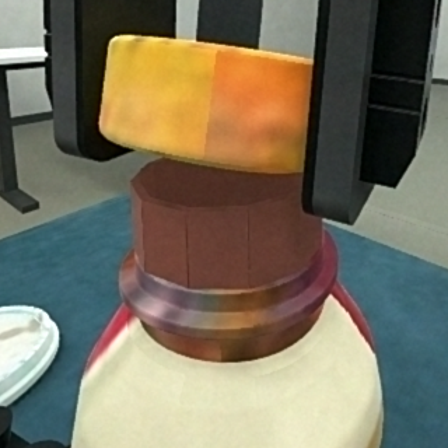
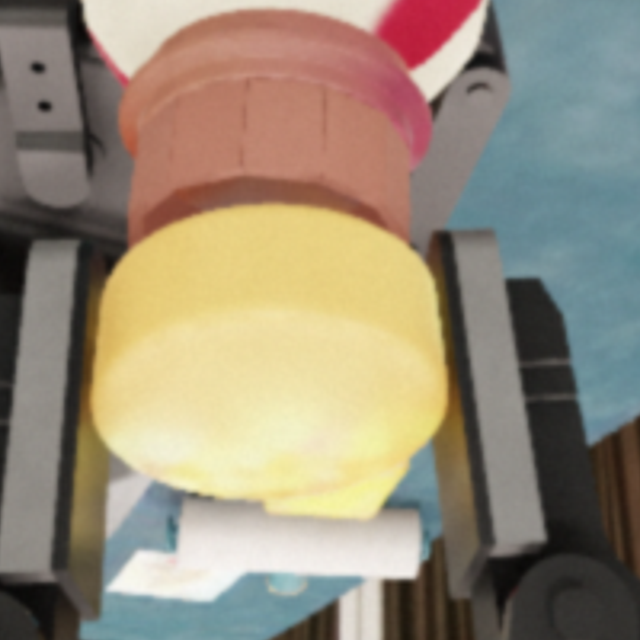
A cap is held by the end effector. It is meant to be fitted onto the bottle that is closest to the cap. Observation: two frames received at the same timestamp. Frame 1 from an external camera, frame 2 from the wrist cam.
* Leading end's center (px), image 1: x=226, y=145
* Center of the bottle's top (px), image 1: x=231, y=168
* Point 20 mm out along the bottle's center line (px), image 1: x=226, y=58
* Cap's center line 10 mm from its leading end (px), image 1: x=233, y=88
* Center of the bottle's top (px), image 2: x=268, y=249
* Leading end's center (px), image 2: x=273, y=299
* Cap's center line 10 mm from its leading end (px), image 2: x=275, y=372
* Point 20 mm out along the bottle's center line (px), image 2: x=255, y=409
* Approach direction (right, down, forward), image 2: [0.01, -0.86, 0.51]
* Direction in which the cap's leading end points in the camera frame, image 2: [-0.08, -0.77, 0.64]
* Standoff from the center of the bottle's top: 5.2 mm
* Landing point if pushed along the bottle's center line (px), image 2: x=276, y=261
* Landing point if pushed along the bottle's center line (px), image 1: x=227, y=174
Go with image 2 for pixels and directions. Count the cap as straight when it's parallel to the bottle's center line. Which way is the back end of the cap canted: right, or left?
It's canted right.
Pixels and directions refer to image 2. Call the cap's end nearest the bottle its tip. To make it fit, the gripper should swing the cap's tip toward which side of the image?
Right
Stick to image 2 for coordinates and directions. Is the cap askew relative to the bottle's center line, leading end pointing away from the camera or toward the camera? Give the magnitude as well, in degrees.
Away, 10 deg
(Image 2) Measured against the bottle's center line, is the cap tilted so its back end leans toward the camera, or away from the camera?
Toward
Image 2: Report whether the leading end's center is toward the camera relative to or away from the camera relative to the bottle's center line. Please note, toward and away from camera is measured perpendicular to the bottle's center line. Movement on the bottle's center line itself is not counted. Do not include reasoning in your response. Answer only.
Away
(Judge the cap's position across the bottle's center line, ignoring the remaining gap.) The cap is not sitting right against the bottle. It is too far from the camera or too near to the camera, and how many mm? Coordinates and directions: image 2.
Too far from the camera, by 2.8 mm.
